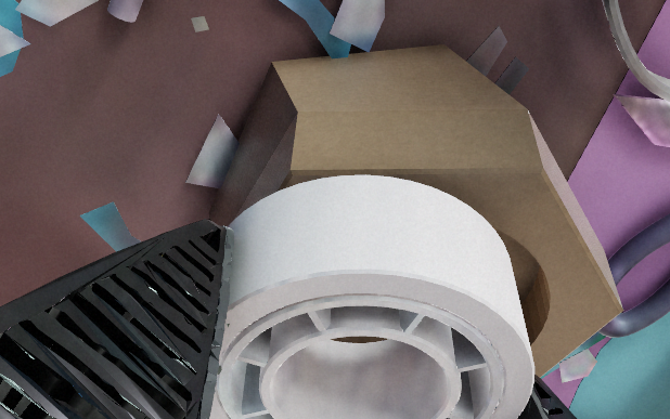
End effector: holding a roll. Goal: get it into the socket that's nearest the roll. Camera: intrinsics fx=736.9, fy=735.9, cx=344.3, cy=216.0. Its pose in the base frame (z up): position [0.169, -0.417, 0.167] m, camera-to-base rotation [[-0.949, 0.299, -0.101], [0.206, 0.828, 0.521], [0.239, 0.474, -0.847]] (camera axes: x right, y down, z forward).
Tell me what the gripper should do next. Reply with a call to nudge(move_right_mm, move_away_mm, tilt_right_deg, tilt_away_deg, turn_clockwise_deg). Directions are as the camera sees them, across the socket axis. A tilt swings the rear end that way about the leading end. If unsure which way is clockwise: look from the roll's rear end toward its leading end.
nudge(9.6, 25.5, -1, 1, 0)
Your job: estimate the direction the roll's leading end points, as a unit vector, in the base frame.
[-0.28, -0.16, -0.95]
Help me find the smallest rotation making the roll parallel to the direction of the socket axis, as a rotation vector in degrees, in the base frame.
[-1, 1, 0]
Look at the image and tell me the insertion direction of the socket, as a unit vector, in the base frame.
[-0.30, -0.17, -0.94]
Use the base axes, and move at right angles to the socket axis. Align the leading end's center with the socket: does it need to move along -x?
yes
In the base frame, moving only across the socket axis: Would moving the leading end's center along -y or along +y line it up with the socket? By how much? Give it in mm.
+y, 26.4 mm
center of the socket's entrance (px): (410, 312)
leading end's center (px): (358, 292)
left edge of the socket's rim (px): (274, 314)
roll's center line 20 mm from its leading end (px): (360, 390)
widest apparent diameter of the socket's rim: 276 px
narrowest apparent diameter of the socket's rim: 180 px
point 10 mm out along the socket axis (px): (412, 351)
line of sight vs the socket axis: 50.1°
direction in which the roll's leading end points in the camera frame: [0.01, -0.66, 0.75]
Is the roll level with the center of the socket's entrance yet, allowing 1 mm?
no
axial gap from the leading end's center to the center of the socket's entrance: 16.8 mm
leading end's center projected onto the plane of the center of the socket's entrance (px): (360, 225)
